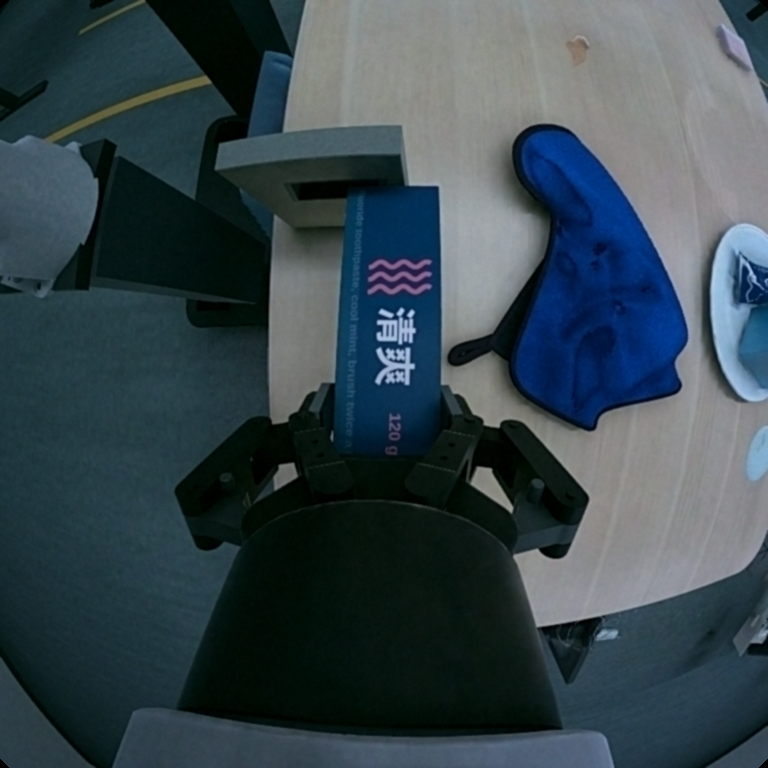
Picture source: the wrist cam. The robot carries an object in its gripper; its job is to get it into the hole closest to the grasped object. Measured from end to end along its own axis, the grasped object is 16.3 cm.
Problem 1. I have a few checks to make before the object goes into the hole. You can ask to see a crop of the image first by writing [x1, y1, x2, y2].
[200, 100, 590, 490]
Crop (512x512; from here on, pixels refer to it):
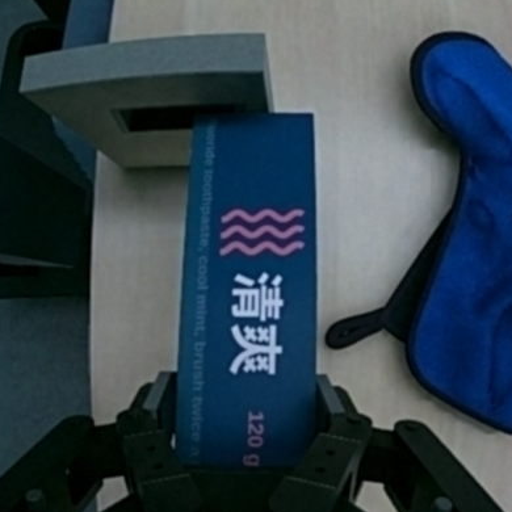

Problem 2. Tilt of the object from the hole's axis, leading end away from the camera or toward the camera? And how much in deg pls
13.5° away

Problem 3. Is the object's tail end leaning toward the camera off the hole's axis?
yes

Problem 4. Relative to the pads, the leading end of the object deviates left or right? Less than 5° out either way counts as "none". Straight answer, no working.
none

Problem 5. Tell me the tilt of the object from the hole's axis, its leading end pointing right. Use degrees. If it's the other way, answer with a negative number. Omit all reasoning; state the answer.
+0.6

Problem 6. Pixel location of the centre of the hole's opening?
(178, 118)

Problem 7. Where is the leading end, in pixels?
(250, 129)

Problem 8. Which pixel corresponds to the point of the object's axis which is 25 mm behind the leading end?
(249, 175)

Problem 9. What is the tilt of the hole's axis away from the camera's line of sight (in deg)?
68.4

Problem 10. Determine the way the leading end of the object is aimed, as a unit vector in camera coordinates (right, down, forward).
[0.04, -0.99, 0.10]

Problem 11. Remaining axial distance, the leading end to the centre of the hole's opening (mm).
4.5 mm

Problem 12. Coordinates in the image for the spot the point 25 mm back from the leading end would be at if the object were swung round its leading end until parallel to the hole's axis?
(248, 179)

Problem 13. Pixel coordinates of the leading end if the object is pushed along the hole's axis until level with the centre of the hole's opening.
(251, 120)

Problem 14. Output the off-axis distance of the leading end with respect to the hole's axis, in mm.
33.8
